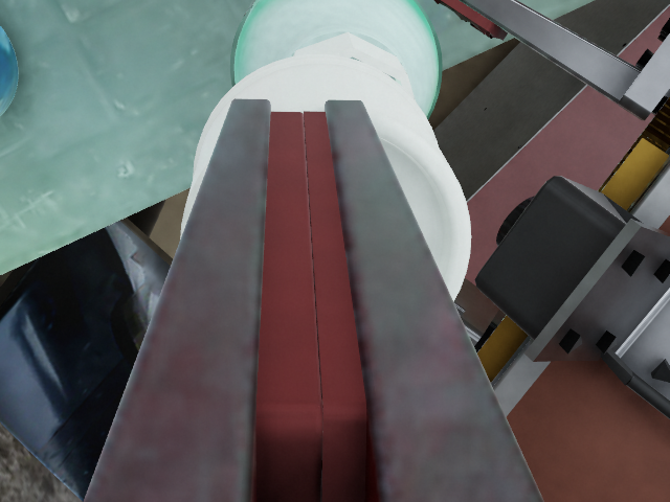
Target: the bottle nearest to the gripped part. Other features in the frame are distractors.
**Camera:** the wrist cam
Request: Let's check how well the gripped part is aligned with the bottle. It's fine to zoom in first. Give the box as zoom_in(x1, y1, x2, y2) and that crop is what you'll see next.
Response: zoom_in(100, 0, 470, 370)
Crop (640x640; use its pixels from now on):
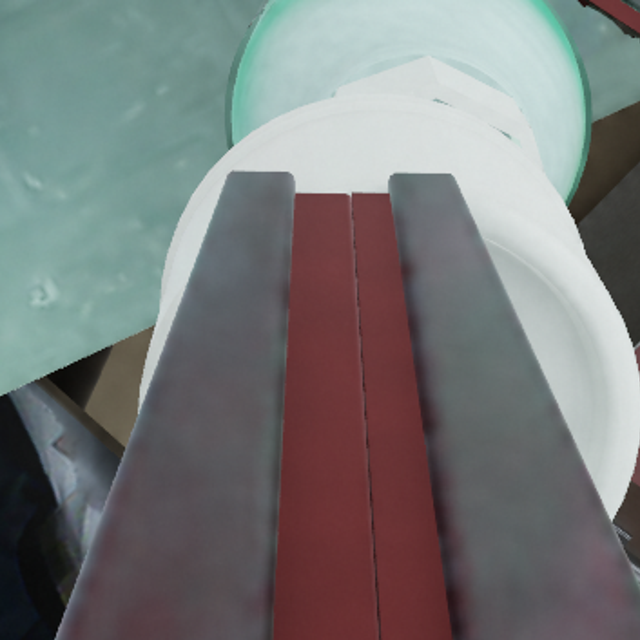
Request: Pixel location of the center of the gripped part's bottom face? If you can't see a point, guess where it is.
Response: (375, 301)
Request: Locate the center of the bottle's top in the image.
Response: (427, 217)
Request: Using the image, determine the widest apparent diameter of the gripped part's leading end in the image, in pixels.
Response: 416 px
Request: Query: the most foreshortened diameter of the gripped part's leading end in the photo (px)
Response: 397 px
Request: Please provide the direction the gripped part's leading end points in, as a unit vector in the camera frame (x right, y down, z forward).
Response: [-0.06, -0.38, 0.92]
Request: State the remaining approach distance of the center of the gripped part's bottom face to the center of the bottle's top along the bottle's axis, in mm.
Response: Hard to tell when looking along the axis: about 24 to 39 mm. A look from the side would help.
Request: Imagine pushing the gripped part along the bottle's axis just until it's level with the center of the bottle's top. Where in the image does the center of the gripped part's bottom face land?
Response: (369, 199)
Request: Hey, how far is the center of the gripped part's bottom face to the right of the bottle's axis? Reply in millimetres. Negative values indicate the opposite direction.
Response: -6
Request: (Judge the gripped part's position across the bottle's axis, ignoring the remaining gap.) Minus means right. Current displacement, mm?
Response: 6 mm
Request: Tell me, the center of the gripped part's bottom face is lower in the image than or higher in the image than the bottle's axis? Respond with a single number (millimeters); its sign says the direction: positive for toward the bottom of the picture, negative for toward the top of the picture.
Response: -2
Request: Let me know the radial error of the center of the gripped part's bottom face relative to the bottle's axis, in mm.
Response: 6 mm
